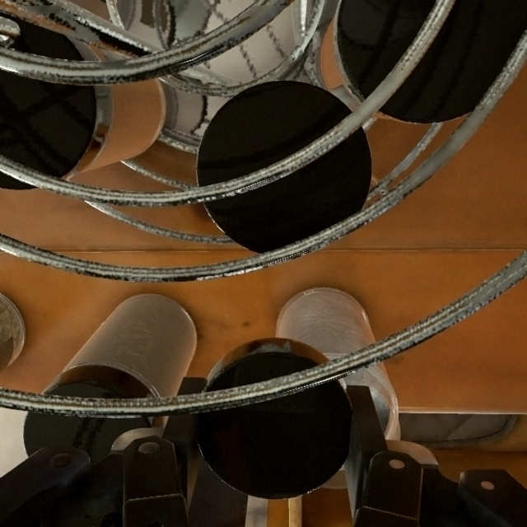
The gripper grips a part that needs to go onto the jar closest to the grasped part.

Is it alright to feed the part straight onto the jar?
No. Swing the part's tail end 5° away from the camera, pivoting on its leading end. Move the part 18.5 mm right and 16.0 mm away from the camera. Then push it straight on.
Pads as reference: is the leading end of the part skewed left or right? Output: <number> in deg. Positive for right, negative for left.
0
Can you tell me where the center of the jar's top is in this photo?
(337,435)
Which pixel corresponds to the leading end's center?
(274,408)
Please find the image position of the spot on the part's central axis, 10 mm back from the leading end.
(274,424)
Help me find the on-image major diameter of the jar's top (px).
127
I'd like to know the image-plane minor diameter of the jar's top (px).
110
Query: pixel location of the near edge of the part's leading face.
(270,337)
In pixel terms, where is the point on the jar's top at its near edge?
(335,378)
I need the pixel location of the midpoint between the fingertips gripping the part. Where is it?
(274,406)
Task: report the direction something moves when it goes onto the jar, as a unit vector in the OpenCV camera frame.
[0.05, -0.27, 0.96]
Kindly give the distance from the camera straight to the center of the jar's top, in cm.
18.9 cm
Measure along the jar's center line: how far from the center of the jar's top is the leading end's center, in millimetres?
9.8 mm
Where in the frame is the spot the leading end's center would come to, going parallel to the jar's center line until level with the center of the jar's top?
(275,392)
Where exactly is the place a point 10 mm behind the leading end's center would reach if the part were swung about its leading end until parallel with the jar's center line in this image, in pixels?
(274,427)
